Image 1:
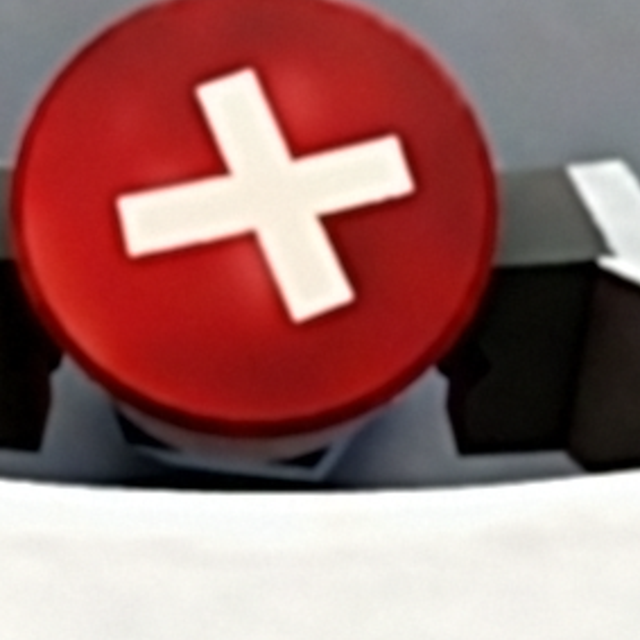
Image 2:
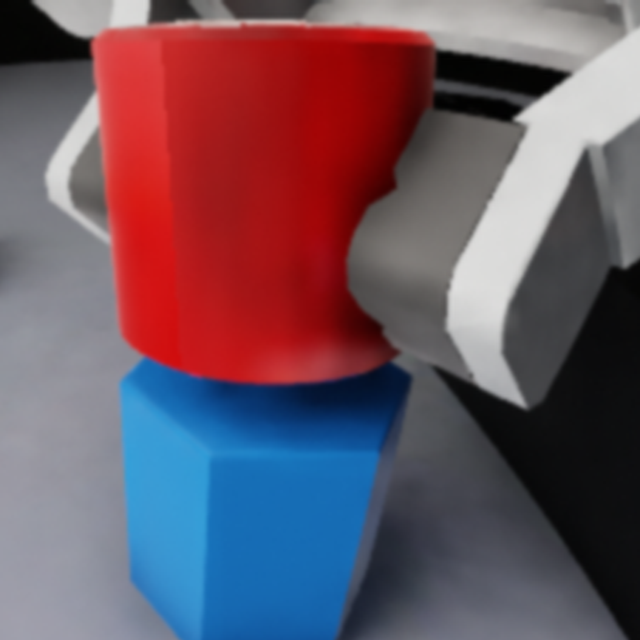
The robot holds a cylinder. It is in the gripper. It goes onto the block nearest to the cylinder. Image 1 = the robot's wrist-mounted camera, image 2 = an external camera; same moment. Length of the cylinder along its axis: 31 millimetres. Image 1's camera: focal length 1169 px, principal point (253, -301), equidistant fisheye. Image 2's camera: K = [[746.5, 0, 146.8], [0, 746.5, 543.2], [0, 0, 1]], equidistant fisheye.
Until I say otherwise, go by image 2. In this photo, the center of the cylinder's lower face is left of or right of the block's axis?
Left
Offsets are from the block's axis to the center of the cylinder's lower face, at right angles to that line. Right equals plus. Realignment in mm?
1.0 mm
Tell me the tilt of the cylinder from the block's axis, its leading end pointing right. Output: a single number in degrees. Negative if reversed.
3
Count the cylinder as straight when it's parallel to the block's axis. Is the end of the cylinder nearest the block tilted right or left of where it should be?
right
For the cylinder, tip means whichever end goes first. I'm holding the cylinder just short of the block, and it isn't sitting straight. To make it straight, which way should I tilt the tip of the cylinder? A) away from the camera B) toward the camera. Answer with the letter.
A
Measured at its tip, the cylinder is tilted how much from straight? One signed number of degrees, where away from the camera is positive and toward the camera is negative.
-3°
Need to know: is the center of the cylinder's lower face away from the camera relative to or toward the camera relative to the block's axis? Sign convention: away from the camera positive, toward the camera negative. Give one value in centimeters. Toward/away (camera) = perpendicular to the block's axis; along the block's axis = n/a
0.06
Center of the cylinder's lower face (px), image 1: (249, 289)
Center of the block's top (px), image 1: (241, 305)
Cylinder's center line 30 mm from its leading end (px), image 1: (254, 196)
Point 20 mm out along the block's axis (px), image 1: (221, 255)
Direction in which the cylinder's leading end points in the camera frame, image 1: [-0.02, 0.65, 0.76]
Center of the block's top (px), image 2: (271, 372)
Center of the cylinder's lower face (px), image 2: (266, 320)
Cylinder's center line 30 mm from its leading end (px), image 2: (263, 30)
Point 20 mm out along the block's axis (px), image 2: (284, 197)
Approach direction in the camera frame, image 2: [0.02, 0.71, 0.70]
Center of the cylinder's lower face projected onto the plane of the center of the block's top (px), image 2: (262, 369)
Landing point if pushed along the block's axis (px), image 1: (253, 303)
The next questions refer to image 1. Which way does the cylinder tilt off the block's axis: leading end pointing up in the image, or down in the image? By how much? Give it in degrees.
0 degrees
